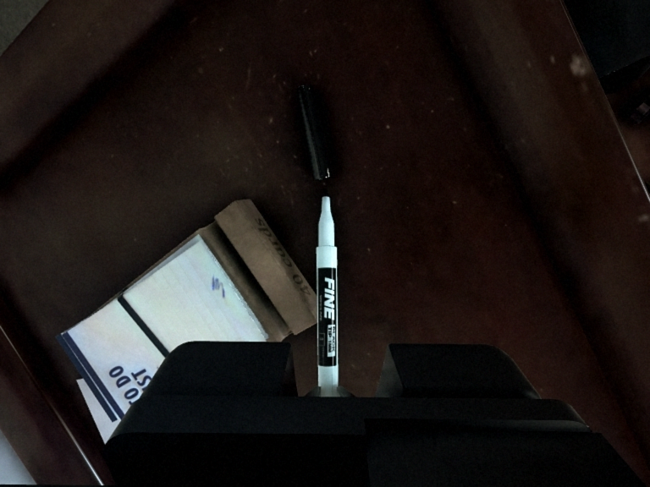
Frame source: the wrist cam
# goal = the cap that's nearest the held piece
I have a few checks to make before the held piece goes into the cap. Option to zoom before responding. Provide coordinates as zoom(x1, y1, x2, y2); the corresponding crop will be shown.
zoom(270, 150, 370, 250)
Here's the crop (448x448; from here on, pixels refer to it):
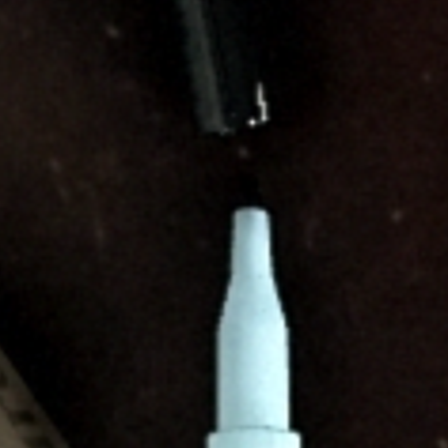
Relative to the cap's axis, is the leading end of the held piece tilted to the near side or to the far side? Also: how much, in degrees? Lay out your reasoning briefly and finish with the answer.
If it were straight, the held piece would be seen about 90° from end-on
It's seen about 70° from end-on
Its rear end leans 90 - 70 = 20° to the near side, so its leading end points to the far side
Final answer: far side, 20 degrees
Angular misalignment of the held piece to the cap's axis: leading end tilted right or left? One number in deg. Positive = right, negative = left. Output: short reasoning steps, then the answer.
Leading end at (250, 172)
30 mm back along its center line: (253, 408)
If it were straight, that would be at (298, 404)
The difference has a component of 43.4 px left
At about 8.07 px/mm, that's 43.4 / 8.07 = 5.4 mm
Its rear end leans asin(5.4 / 30) = 10° that way, so its leading end points right
Final answer: +10
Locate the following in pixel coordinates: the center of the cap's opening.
(240, 129)
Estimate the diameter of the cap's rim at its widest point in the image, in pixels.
75 px
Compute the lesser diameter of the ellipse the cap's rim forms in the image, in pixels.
3 px
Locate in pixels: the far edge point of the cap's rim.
(240, 130)
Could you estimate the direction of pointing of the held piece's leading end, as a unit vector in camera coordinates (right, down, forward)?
[-0.01, -0.99, 0.17]
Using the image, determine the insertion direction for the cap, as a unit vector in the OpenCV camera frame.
[-0.21, -0.96, -0.17]
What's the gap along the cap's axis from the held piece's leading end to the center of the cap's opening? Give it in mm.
5.2 mm
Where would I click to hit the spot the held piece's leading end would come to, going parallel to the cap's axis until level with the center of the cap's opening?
(241, 131)
